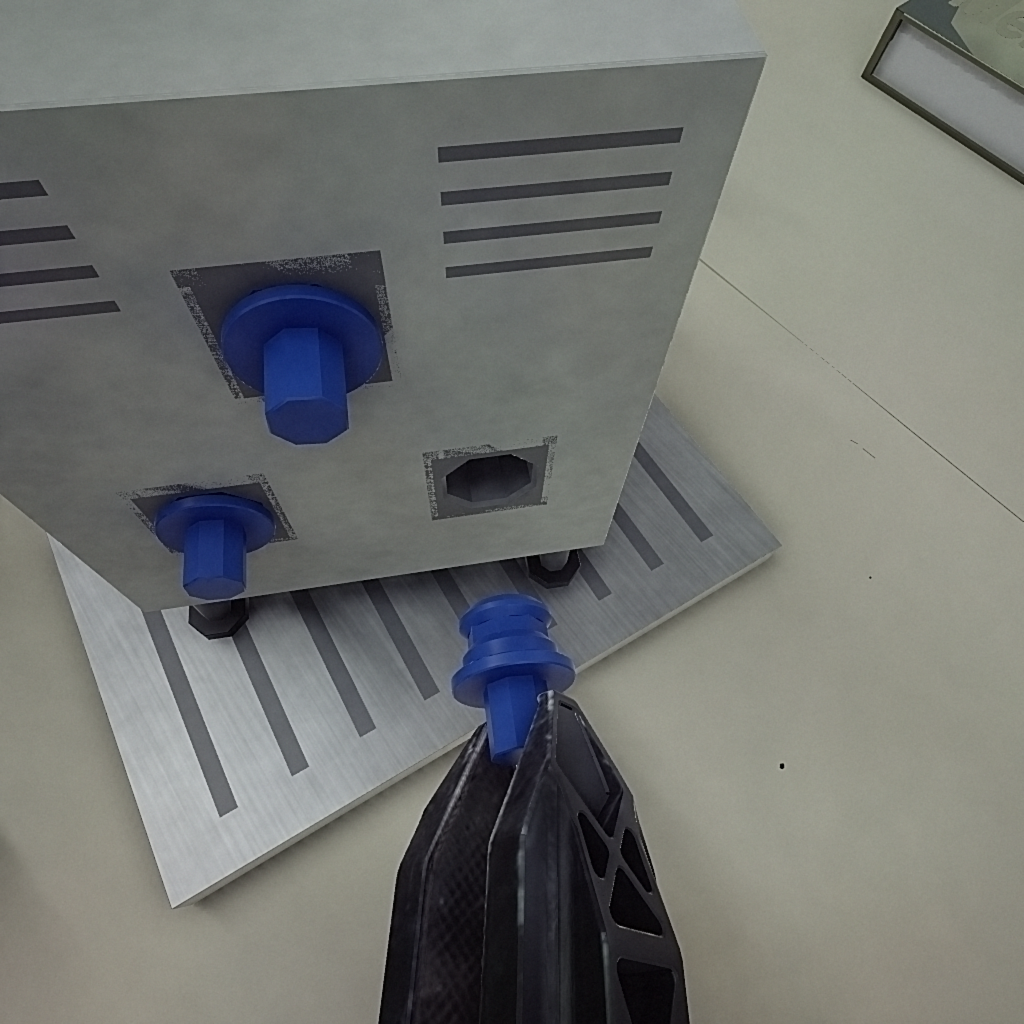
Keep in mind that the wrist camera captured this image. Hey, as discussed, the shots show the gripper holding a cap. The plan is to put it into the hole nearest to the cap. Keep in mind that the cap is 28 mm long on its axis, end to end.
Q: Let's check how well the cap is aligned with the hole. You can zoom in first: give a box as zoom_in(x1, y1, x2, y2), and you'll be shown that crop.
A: zoom_in(260, 410, 740, 890)
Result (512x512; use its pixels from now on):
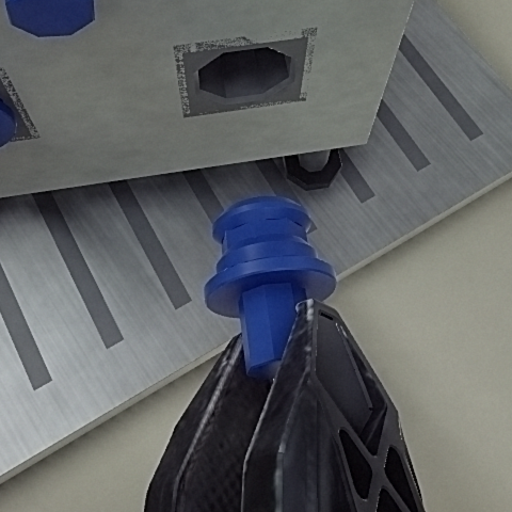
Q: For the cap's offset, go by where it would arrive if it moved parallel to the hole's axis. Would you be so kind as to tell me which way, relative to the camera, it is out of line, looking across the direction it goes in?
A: Toward the camera
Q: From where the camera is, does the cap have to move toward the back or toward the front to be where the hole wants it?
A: back
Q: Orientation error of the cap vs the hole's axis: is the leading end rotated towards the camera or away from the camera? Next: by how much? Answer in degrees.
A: away, 5.9°
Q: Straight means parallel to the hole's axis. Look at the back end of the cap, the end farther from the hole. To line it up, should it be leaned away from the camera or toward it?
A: Away
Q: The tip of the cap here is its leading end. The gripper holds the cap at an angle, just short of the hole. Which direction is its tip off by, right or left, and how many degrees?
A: Right, 1.7 degrees
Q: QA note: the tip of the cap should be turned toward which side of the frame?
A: Left
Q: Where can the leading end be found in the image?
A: (259, 214)
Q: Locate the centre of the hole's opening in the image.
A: (245, 77)
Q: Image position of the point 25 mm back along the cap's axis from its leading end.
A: (279, 351)
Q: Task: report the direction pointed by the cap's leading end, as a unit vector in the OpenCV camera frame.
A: [-0.14, -0.82, 0.55]
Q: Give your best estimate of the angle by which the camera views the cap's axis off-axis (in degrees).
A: 64.3°
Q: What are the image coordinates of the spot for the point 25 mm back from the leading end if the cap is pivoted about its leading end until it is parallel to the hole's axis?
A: (284, 353)
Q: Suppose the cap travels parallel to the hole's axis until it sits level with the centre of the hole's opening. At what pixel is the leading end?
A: (235, 77)
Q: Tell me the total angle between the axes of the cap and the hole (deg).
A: 6.1°
